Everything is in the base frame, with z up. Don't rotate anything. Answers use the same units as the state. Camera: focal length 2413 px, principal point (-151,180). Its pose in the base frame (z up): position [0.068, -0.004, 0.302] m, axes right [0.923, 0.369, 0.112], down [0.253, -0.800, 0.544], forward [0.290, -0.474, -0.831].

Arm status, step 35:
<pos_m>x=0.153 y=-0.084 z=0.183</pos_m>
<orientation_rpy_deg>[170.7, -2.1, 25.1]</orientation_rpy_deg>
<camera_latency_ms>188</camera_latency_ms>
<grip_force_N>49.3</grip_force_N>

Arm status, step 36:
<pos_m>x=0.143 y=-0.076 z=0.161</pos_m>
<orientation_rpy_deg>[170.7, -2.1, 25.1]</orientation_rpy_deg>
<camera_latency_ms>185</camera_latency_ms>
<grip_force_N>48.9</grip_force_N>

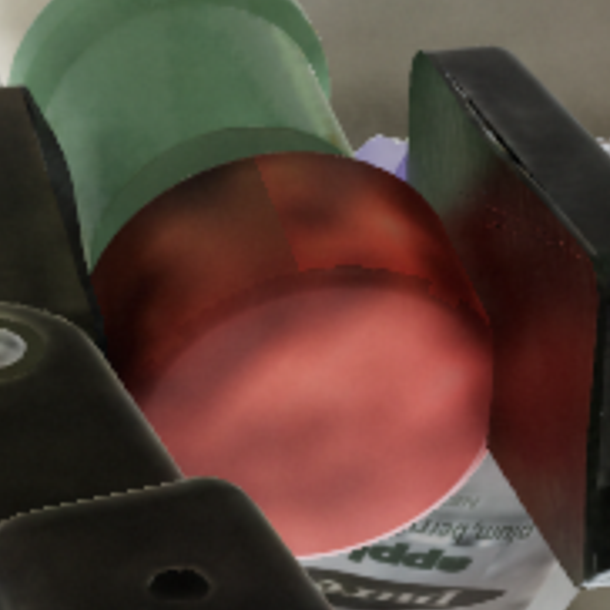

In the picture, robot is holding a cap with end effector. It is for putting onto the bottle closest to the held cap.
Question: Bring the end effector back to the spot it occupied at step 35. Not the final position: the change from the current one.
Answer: x=0.010 y=-0.008 z=0.022

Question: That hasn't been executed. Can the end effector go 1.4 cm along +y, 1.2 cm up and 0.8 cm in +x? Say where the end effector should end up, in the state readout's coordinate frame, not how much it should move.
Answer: x=0.151 y=-0.062 z=0.173

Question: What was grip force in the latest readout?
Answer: 48.9 N

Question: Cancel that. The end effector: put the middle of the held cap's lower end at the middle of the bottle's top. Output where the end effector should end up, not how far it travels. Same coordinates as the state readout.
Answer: x=0.141 y=-0.075 z=0.157
